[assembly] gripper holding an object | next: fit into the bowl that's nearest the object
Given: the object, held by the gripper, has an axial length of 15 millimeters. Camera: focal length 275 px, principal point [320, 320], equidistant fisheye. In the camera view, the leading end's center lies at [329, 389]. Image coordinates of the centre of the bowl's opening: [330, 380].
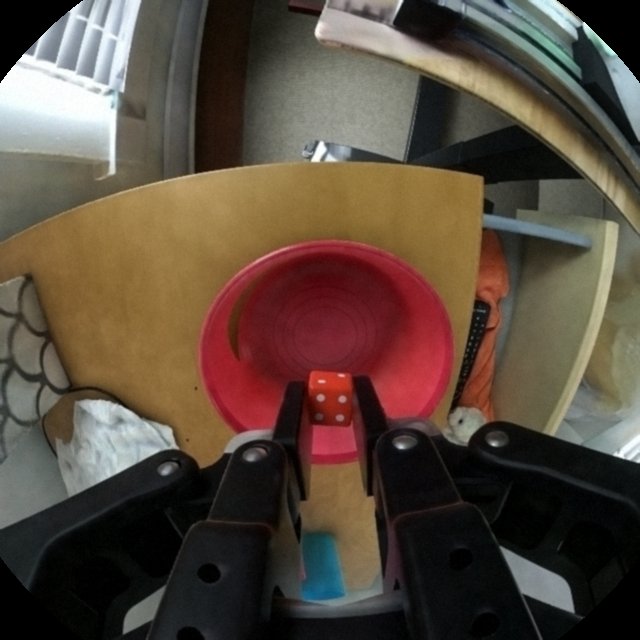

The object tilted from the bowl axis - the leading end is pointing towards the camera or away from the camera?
away
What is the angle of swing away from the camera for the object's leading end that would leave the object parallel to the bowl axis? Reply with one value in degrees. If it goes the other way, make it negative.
-13.4
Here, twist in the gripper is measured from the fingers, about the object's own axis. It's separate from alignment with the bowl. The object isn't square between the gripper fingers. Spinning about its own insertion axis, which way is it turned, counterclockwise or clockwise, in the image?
clockwise
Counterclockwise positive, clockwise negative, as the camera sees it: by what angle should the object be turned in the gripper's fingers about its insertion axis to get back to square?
9.9°
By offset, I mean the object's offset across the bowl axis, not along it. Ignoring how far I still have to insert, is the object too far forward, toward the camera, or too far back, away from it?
It's too far forward.
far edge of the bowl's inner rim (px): [338, 461]
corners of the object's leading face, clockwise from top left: [310, 369], [351, 372], [347, 408], [308, 406]
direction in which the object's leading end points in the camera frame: [0.01, -0.15, 0.99]
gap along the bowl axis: 1.80 cm
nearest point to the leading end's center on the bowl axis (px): [333, 406]
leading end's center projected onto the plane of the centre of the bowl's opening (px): [327, 364]
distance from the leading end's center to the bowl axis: 0.83 cm
